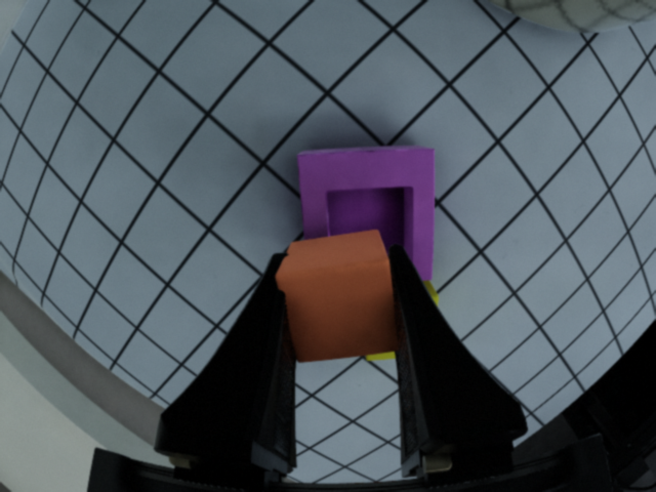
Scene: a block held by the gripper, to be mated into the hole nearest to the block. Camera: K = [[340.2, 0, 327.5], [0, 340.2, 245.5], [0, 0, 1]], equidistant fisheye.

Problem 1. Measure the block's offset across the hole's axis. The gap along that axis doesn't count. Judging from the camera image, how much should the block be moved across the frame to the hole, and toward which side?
15 mm toward the right
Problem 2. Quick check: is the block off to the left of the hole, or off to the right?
It's off to the left.
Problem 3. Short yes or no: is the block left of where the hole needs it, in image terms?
Yes
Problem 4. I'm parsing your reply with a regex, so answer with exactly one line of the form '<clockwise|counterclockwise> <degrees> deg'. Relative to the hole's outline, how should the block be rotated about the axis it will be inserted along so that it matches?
clockwise 6 deg
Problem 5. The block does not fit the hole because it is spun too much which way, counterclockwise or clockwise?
counterclockwise
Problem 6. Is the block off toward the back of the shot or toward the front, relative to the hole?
Toward the back
